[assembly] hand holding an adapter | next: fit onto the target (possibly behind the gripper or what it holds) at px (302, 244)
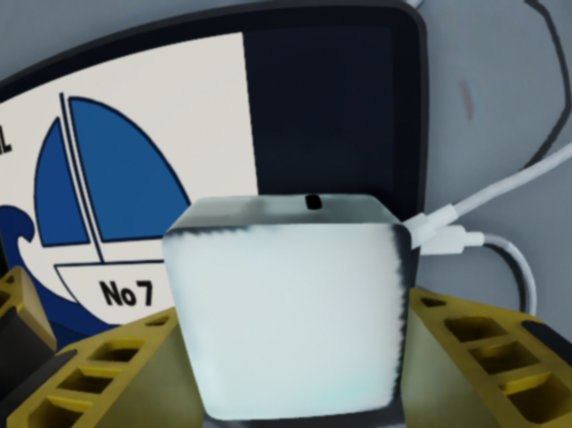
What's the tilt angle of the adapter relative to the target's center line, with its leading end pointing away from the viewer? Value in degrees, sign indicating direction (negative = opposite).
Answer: 4

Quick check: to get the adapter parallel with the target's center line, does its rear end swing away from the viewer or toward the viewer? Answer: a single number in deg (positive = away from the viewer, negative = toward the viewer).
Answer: 4

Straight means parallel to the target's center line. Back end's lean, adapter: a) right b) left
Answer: a

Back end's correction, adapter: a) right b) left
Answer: b

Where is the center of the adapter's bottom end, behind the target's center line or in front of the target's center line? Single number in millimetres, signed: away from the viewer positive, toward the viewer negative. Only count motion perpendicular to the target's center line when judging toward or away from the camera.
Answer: 0.6

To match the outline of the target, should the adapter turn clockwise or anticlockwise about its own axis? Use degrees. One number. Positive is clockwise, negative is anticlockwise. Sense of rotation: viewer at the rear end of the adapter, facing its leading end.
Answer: -1
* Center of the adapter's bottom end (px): (294, 286)
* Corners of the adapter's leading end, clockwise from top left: (186, 199), (386, 185), (377, 353), (220, 364)
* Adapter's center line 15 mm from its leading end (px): (296, 316)
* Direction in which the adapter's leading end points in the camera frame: [-0.01, -0.40, 0.91]
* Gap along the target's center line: 25.4 mm
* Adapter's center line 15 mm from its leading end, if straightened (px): (293, 320)
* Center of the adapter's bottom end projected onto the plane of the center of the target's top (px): (295, 246)
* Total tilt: 5 deg
